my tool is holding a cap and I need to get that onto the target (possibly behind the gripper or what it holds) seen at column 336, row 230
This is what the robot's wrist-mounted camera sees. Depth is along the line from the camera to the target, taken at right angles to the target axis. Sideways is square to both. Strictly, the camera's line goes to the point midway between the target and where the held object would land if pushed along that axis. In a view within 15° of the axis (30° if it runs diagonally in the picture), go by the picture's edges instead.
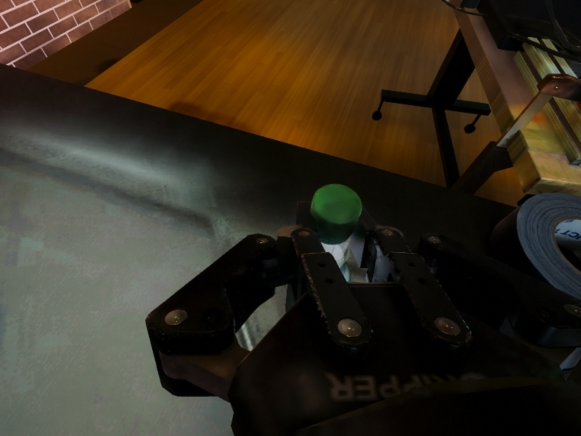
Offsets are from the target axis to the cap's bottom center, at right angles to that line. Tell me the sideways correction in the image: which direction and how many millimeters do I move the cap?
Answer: Right, 4.0 mm
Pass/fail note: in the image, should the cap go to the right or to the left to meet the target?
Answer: To the right
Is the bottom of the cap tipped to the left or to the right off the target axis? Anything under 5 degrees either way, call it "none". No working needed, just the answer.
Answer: none
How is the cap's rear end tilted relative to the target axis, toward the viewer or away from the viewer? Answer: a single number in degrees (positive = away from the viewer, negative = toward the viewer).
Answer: -1.5
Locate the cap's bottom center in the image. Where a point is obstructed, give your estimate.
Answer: (330, 225)
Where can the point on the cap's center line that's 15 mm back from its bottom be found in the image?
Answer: (334, 210)
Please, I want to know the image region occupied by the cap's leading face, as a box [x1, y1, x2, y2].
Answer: [308, 207, 352, 245]
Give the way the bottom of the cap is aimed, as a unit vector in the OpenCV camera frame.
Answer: [-0.04, 0.53, 0.85]
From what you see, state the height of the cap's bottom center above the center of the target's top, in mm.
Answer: 3.1
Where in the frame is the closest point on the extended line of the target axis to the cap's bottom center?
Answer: (337, 227)
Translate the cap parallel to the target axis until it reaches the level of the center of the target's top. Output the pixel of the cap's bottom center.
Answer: (329, 228)
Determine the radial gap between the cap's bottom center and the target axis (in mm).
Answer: 4.0
